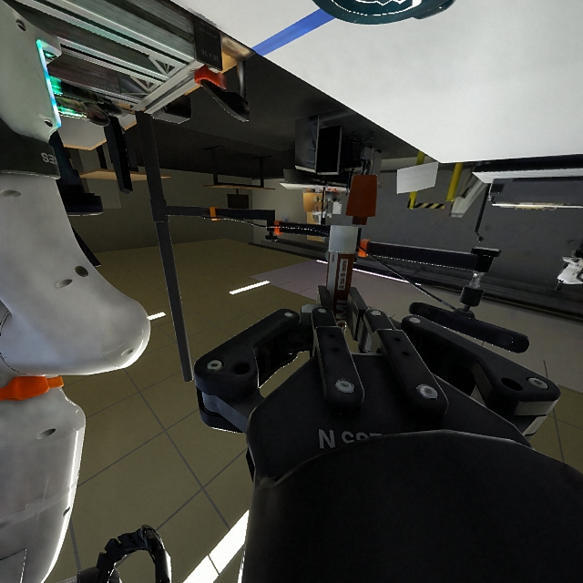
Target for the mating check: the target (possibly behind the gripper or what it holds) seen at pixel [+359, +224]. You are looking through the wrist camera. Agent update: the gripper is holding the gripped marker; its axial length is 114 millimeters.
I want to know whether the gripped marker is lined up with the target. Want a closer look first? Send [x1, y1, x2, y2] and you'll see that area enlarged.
[290, 190, 390, 290]
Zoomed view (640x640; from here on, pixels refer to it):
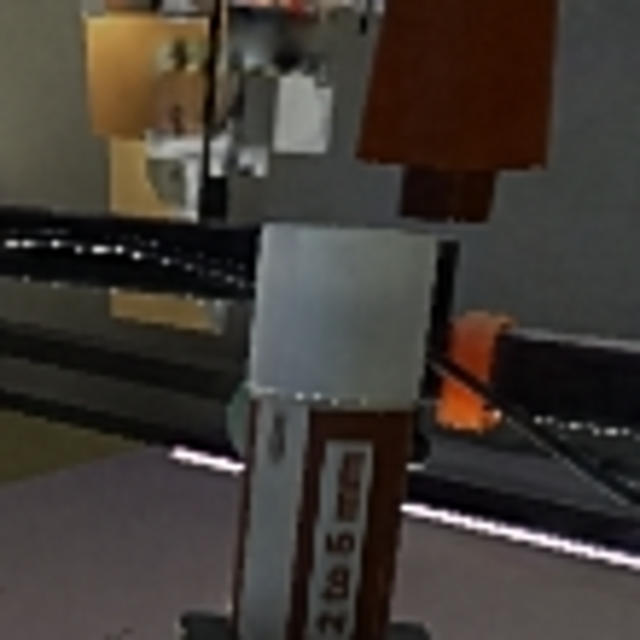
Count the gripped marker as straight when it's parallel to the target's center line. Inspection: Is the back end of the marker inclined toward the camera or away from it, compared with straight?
The back end is inclined 5.6° toward the camera.
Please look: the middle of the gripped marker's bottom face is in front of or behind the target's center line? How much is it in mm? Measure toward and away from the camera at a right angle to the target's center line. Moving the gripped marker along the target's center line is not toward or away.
Can't tell exactly from this view: somewhere between 15.0 mm in front and 12.0 mm behind. I'd look again from closer, or from another side.
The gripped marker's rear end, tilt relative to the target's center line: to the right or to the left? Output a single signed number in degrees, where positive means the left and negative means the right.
0.2
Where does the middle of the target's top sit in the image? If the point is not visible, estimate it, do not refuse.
(443, 218)
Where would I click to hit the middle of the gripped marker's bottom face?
(350, 228)
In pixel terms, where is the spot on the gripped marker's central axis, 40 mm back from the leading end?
(308, 609)
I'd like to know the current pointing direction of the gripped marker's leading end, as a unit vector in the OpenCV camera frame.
[0.05, -0.96, -0.27]
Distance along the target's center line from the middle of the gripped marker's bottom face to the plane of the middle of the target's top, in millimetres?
1.4 mm
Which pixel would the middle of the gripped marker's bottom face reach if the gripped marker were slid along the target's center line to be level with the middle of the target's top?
(351, 213)
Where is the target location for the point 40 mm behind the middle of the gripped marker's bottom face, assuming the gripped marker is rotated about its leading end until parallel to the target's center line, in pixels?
(311, 599)
